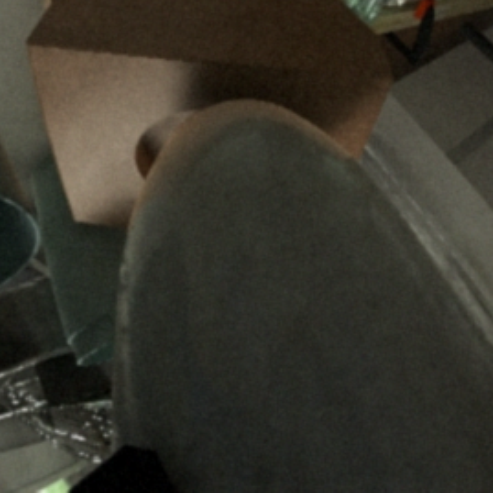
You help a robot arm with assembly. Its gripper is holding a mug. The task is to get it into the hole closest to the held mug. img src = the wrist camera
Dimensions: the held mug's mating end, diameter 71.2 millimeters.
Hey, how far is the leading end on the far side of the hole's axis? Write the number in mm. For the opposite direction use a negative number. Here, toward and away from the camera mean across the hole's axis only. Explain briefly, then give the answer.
Leading end at [238, 162], hole at [212, 166]
Gap along the axis ≈ 11.4 mm
Pushed straight in, it lands at [238, 141]
Its miss has a component of 25.7 px nearer to the camera
Scale that way ≈ 1.45 px/mm
Offset = 25.7 / 1.45 = 17.7 mm
Answer: -17.7

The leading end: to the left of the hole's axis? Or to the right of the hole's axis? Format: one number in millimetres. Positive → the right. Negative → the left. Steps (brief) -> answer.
Leading end at [238, 162], hole at [212, 166]
Gap along the axis ≈ 11.4 mm
Pushed straight in, it lands at [238, 141]
Its miss has a component of 24.7 px to the right
Scale that way ≈ 2.27 px/mm
Offset = 24.7 / 2.27 = 10.9 mm
Answer: 10.9

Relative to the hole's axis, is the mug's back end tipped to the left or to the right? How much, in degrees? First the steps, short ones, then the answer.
Leading end at [238, 162]
50 mm back along its center line: [262, 255]
If it were straight, that would be at [237, 272]
The difference has a component of 22.8 px to the right
At about 3.02 px/mm, that's 22.8 / 3.02 = 7.5 mm
Its back end leans asin(7.5 / 50) = 9° that way, so its leading end points to the left
Answer: 9 degrees right

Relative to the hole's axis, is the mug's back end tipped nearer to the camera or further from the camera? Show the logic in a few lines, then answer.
If it were straight, the mug would be seen about 51° from end-on
It's seen about 40° from end-on
Its back end leans 51 - 40 = 11° nearer to the camera, so its leading end points further from the camera
Answer: Nearer

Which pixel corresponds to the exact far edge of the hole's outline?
[212, 209]

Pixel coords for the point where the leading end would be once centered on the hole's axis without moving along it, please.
[211, 186]
